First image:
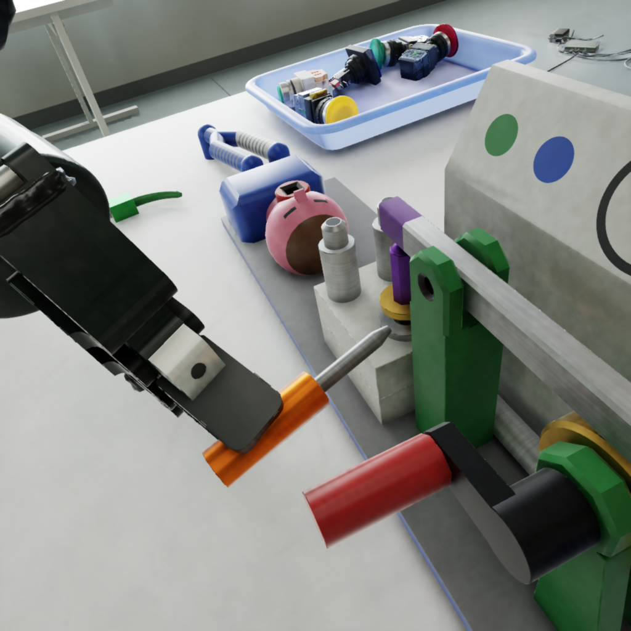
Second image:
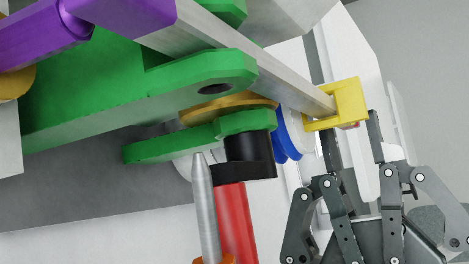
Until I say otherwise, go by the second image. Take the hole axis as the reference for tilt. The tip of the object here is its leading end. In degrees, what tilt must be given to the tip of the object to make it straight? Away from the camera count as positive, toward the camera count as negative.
+15°

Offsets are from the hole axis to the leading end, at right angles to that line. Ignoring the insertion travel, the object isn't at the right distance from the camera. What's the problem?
It's too far from the camera.

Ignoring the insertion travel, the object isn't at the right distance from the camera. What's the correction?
Bring it closer to the camera.

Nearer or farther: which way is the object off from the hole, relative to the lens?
Farther

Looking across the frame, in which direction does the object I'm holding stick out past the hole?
To the left.

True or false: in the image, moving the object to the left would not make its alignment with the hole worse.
False

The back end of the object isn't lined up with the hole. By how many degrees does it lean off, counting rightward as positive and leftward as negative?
-2°
